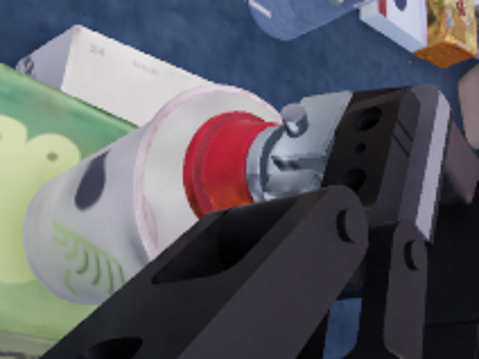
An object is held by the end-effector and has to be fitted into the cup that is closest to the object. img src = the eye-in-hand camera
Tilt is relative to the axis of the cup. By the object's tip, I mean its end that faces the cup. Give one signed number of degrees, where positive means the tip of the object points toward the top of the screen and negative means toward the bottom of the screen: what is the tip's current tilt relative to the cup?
9

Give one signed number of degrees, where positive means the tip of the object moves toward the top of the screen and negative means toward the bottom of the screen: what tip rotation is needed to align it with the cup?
-9

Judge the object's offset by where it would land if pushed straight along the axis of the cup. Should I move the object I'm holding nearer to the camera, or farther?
I should move it farther.

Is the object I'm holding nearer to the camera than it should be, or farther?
It's nearer than it should be.

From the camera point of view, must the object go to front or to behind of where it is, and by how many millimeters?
To behind, 9.6 mm

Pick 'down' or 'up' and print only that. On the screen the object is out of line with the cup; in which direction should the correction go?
down
